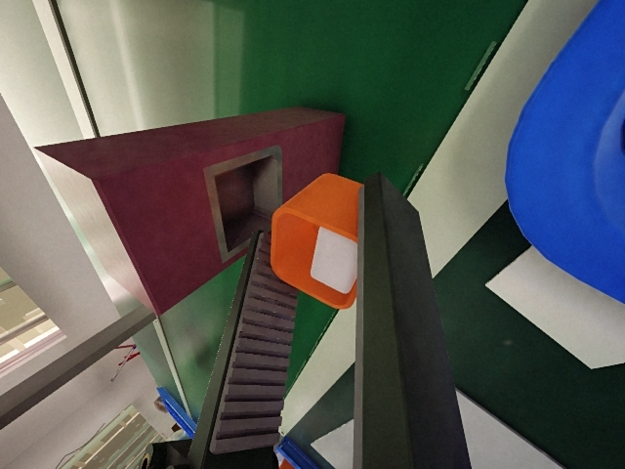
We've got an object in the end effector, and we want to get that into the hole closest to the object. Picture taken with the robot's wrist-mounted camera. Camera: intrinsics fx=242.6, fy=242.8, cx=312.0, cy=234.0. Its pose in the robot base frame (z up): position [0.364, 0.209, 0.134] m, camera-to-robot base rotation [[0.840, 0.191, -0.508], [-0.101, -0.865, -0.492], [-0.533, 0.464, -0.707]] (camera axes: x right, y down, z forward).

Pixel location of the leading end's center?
(295, 219)
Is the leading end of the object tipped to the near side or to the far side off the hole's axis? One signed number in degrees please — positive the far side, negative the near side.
-7
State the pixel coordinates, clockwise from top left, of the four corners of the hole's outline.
(213, 175), (276, 153), (278, 219), (227, 252)
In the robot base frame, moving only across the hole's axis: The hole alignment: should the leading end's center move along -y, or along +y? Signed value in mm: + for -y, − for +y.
0.1
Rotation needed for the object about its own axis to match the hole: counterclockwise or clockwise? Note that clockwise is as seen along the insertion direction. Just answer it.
Clockwise
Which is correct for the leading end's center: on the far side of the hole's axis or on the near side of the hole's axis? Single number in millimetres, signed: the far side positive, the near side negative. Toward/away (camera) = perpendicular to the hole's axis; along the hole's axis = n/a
-0.2
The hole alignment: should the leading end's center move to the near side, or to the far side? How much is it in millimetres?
Far side, 0.2 mm
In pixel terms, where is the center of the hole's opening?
(252, 202)
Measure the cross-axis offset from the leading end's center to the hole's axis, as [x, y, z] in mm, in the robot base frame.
[0.0, -0.1, -0.2]
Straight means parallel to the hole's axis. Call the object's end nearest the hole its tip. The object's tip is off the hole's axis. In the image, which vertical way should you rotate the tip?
Down
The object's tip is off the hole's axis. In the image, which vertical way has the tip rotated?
Up
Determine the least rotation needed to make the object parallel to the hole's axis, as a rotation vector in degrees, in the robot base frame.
[-1, -5, 6]
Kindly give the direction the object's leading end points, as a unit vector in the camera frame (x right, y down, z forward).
[-0.87, -0.39, 0.28]
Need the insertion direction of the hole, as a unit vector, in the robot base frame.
[-0.98, 0.19, 0.00]
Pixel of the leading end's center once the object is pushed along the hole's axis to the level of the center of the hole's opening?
(252, 202)
